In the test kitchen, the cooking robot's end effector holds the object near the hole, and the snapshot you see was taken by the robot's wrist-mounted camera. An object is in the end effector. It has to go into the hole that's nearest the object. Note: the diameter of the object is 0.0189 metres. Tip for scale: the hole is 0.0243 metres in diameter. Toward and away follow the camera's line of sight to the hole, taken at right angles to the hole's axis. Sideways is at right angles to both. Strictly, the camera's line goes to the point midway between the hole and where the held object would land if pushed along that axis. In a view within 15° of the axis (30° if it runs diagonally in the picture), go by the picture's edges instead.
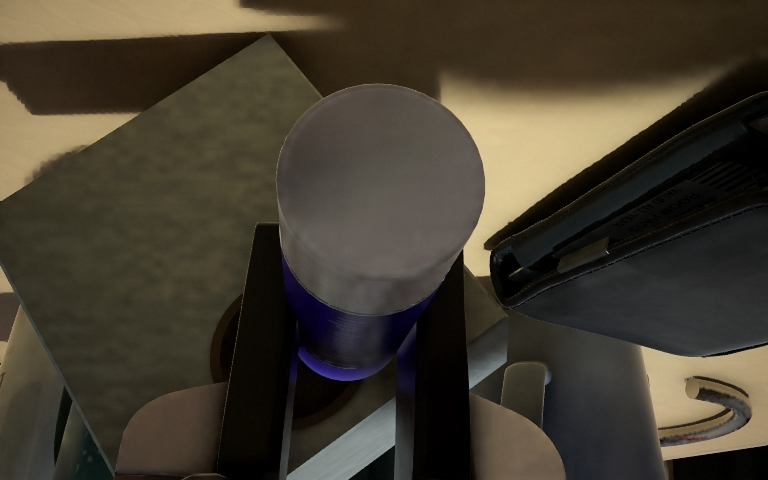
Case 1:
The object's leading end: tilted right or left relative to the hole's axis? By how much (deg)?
Left, 6 degrees
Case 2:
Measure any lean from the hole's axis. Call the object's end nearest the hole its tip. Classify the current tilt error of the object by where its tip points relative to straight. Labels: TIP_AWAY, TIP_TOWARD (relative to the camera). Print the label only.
TIP_AWAY
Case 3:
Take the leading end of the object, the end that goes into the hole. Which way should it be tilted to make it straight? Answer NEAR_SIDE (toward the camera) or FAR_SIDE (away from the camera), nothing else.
NEAR_SIDE
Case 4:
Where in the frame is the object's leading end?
(346, 323)
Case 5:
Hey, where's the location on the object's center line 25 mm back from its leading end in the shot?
(355, 287)
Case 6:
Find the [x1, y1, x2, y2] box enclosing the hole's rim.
[220, 283, 359, 419]
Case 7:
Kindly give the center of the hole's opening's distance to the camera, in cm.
14.6 cm
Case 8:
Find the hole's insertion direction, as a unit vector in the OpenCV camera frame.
[0.11, 0.42, 0.90]
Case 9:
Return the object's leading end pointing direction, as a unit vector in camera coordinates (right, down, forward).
[-0.09, 0.29, 0.95]
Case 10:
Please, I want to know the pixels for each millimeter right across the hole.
5.9
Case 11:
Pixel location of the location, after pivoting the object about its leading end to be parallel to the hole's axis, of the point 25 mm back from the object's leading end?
(318, 262)
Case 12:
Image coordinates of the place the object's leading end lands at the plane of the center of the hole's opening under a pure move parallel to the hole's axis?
(352, 335)
